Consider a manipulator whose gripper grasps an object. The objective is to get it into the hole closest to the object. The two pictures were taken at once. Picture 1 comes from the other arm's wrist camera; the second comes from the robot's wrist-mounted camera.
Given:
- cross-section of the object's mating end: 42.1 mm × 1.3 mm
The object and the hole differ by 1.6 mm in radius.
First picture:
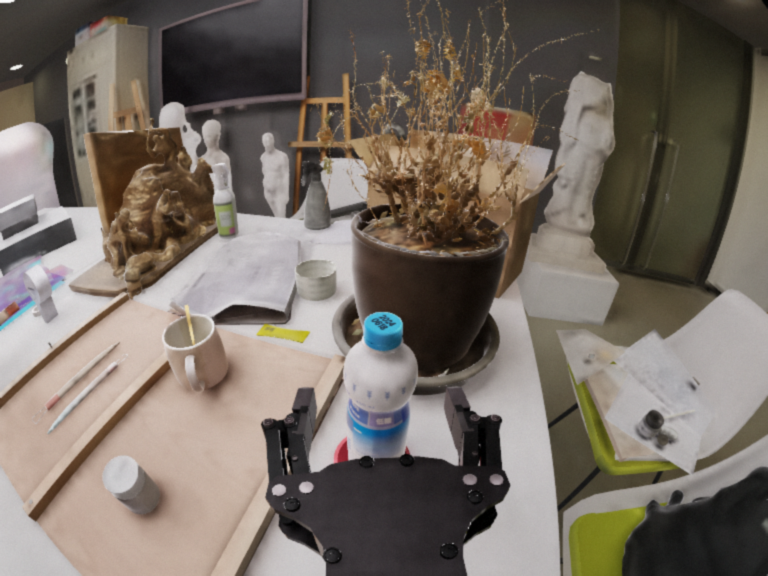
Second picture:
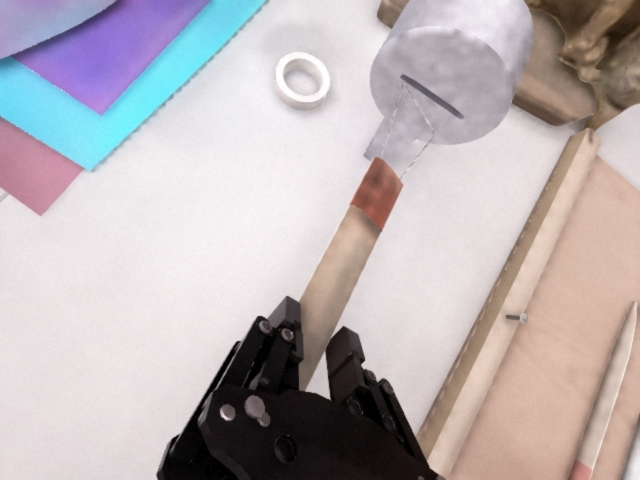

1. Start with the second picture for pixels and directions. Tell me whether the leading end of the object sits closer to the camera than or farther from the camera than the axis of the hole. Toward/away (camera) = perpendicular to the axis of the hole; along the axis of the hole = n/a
Farther
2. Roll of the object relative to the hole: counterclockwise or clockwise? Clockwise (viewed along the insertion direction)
Clockwise
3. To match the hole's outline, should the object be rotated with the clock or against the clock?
against
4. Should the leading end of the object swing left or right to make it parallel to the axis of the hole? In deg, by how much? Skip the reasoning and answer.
0 degrees
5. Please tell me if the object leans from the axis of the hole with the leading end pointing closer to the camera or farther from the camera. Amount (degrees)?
1 degree closer
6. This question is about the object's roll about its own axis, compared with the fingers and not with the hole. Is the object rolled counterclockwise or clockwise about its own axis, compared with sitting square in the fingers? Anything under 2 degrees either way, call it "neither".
Clockwise
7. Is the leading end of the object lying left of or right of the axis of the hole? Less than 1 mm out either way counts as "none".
Left
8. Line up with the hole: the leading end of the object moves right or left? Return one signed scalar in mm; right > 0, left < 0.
3.2
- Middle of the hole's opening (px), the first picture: [31, 289]
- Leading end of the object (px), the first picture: [31, 293]
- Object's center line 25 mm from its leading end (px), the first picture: [24, 299]
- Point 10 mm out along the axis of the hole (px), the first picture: [28, 291]
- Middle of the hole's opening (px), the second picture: [433, 96]
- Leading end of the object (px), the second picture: [421, 109]
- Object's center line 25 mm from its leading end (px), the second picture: [405, 140]
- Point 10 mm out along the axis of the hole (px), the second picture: [426, 109]
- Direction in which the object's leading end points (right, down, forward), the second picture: [0.46, -0.85, 0.25]
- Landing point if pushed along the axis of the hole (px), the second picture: [422, 105]
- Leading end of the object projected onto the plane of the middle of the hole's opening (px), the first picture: [32, 292]
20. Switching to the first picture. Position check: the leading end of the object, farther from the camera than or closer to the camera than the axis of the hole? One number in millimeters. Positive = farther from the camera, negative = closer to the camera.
3.9
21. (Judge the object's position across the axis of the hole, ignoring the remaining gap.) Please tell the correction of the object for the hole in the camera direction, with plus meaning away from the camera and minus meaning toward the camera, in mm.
-3.9 mm
